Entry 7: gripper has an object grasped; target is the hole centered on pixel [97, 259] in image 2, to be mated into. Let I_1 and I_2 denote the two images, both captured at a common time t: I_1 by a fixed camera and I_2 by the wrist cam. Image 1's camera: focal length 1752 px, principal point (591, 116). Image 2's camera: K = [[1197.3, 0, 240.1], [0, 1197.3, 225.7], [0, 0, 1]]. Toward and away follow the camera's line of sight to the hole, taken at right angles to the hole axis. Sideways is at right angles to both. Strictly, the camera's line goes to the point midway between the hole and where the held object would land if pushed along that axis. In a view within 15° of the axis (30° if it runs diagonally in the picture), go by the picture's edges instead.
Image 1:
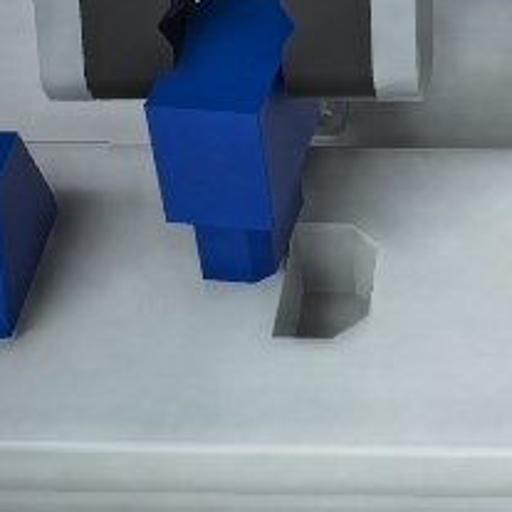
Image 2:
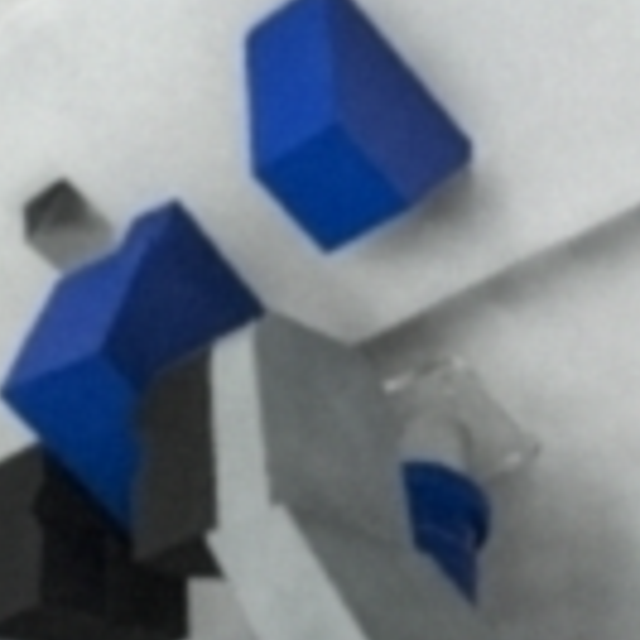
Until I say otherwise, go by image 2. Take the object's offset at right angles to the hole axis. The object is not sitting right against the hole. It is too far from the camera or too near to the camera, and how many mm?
Too near to the camera, by 5.1 mm.
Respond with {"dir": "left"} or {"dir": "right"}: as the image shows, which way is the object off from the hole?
{"dir": "right"}
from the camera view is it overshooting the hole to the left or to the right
to the right
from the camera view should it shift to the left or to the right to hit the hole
to the left
